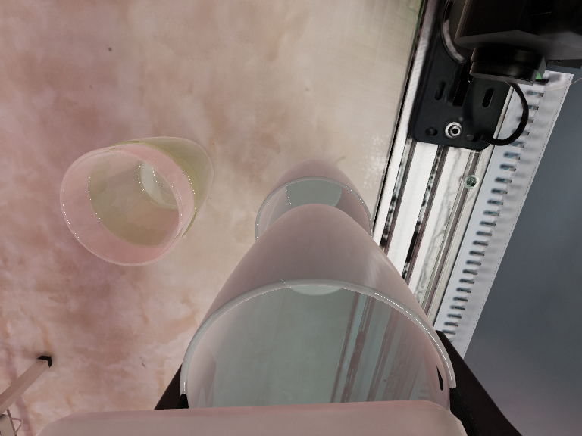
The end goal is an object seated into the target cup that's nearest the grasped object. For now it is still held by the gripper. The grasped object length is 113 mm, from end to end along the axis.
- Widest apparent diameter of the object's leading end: 99 px
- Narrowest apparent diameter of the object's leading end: 90 px
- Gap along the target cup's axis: 33.0 mm
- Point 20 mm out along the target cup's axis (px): [313, 246]
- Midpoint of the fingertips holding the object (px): [314, 347]
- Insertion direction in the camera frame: [0.06, -0.36, 0.93]
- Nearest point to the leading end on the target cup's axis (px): [313, 256]
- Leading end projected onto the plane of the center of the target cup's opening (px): [315, 228]
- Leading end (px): [315, 250]
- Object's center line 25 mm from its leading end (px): [315, 269]
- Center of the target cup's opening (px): [313, 234]
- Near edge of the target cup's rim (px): [313, 179]

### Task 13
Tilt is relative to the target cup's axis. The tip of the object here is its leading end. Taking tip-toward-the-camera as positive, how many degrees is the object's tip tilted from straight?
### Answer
-3 degrees
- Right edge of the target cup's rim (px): [370, 234]
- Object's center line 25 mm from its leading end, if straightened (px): [315, 271]

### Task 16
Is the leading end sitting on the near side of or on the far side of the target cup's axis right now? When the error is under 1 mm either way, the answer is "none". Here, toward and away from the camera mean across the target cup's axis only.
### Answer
Near side

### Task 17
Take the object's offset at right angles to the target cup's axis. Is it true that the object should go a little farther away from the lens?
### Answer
Yes
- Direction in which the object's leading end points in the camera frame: [0.06, -0.31, 0.95]
